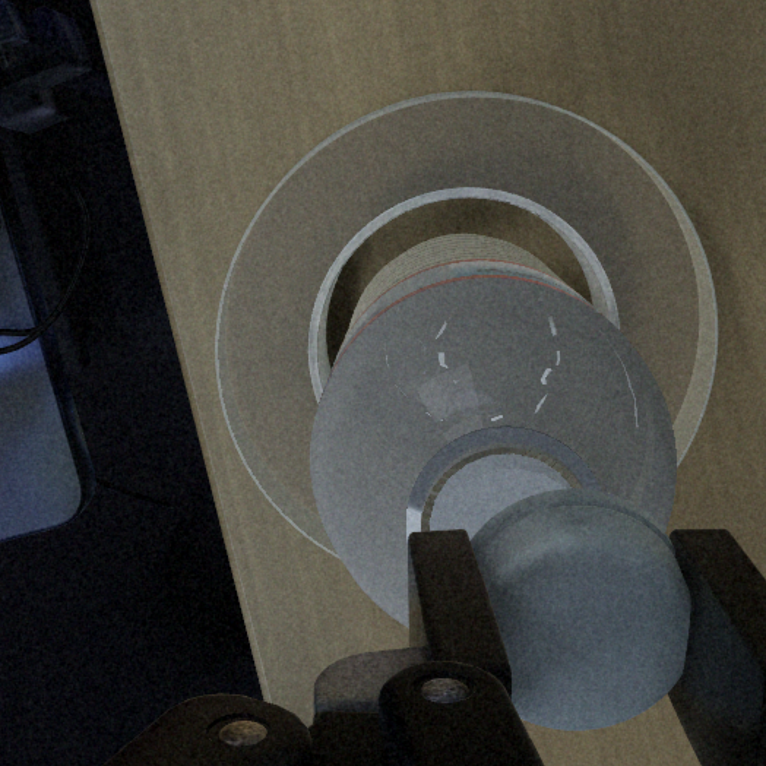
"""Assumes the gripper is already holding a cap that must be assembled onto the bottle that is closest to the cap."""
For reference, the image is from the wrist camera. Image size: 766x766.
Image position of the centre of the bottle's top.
(511, 548)
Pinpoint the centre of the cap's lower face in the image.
(566, 587)
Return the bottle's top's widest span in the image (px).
164
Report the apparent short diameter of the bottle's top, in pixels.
156
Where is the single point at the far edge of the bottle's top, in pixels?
(533, 624)
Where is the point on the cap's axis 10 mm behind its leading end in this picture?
(581, 633)
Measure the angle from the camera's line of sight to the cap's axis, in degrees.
34.0
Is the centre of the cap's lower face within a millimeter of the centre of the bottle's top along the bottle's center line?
No
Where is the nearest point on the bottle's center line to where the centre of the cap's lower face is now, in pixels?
(520, 585)
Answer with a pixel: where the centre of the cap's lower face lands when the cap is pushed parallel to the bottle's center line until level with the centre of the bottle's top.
(553, 549)
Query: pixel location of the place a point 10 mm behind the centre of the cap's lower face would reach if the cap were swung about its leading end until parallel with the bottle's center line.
(575, 614)
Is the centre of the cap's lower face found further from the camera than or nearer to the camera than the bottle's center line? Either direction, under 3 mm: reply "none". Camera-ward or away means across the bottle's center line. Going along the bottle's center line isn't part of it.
none
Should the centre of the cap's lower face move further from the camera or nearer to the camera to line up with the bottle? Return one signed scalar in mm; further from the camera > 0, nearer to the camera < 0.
-1.7
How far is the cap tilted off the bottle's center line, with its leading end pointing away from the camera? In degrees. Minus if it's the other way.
-14.7
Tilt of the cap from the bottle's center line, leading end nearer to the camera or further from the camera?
Nearer
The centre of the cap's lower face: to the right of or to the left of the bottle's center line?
Right
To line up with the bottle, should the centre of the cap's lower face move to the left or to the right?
Left
